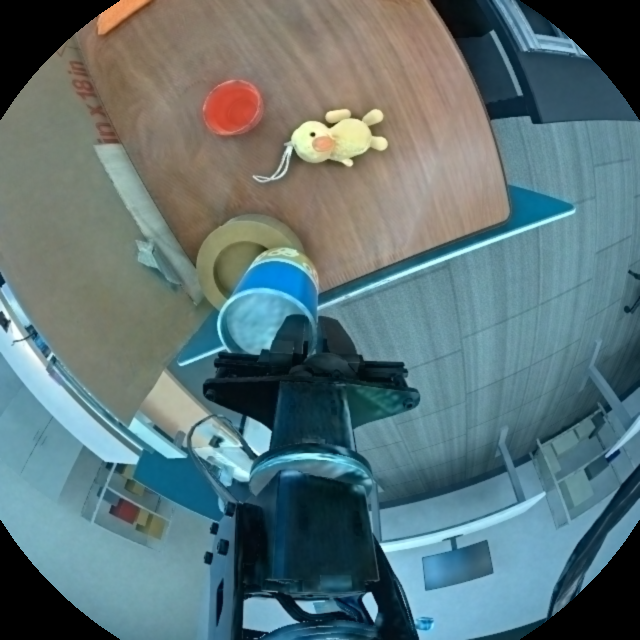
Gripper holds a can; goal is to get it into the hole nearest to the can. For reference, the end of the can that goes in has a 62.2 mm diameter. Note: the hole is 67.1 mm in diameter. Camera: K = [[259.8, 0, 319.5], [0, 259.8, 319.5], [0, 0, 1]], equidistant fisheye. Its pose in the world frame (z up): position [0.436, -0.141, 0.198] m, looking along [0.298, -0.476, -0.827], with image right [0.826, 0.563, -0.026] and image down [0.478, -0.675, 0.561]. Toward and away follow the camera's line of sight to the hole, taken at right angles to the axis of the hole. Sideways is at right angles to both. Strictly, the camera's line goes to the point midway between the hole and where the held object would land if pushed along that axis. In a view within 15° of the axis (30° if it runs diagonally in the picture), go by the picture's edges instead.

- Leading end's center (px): (283, 281)
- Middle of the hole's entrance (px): (247, 276)
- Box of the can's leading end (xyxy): [248, 247, 318, 310]
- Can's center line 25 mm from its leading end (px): (278, 294)
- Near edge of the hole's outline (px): (261, 245)
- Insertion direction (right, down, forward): [0.03, -0.56, 0.83]
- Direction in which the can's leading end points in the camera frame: [0.02, -0.56, 0.83]
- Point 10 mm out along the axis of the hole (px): (244, 281)
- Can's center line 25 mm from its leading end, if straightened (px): (278, 294)
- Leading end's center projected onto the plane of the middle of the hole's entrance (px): (283, 279)
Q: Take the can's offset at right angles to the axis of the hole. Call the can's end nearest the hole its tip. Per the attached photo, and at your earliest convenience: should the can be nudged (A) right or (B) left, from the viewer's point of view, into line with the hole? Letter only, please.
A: B
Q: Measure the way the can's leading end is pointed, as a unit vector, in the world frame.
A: [0.00, -0.01, -1.00]
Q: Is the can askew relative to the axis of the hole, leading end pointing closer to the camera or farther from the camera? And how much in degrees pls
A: 0°
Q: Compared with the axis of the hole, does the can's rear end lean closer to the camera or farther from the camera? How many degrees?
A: 0°
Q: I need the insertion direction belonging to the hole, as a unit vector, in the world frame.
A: [0.00, 0.00, -1.00]
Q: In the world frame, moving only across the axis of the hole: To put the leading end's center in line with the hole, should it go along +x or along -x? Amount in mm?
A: 29.2 mm -x
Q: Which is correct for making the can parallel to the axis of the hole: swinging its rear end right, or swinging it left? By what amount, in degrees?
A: 0°
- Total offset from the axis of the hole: 33.2 mm
